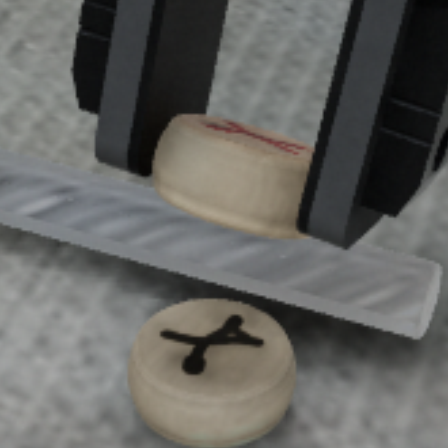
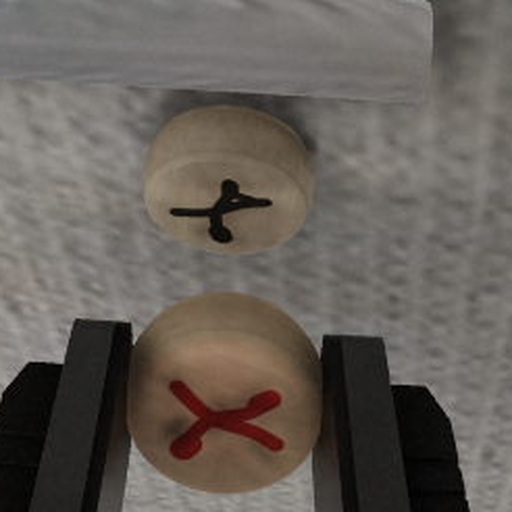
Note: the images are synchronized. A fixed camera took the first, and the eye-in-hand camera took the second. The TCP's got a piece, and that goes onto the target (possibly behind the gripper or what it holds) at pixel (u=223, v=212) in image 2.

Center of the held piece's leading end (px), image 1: [233, 214]
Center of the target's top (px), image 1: [212, 343]
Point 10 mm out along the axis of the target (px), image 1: [214, 289]
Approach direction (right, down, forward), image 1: [-0.03, 0.80, 0.60]
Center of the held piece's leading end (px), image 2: [225, 366]
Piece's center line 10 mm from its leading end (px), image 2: [223, 415]
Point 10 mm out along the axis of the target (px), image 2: [215, 270]
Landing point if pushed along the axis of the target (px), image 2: [242, 214]
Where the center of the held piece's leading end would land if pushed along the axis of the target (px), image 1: [228, 349]
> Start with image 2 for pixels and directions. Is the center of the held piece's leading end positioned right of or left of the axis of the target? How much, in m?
Right, 0.0028 m
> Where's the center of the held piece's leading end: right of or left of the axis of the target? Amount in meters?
Right, 0.0028 m
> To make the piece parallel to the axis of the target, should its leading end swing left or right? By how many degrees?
Right, 2°
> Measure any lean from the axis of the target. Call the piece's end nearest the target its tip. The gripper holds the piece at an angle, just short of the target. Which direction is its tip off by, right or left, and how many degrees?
Left, 2 degrees
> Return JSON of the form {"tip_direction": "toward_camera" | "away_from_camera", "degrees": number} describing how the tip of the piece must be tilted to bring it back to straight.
{"tip_direction": "toward_camera", "degrees": 27}
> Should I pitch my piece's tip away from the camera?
No.
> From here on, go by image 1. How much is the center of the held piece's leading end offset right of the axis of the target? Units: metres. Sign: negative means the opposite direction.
0.0024
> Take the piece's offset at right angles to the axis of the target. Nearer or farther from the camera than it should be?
nearer
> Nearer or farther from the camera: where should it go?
farther
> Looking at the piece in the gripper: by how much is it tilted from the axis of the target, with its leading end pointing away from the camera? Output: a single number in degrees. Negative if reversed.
-24
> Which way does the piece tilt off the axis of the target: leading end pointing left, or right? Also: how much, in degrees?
Left, 14°
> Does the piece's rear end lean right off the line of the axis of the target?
Yes
